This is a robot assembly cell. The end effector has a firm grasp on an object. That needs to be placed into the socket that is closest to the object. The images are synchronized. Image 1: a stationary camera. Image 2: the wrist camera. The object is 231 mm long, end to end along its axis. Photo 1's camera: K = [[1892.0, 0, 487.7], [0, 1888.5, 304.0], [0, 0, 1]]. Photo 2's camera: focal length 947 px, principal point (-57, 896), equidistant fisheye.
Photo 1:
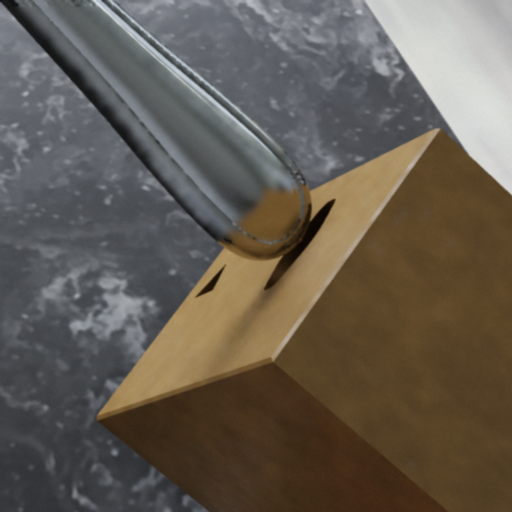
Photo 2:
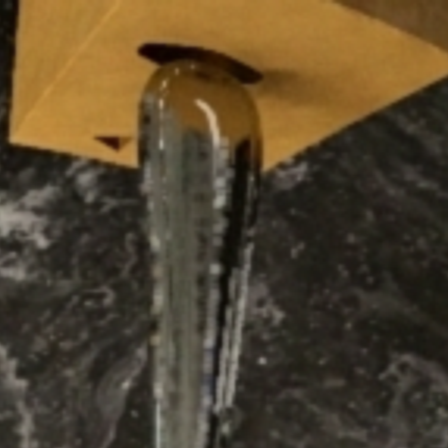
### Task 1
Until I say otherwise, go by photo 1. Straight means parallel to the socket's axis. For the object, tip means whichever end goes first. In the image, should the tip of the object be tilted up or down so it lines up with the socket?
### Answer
up
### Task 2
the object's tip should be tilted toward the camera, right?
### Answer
yes
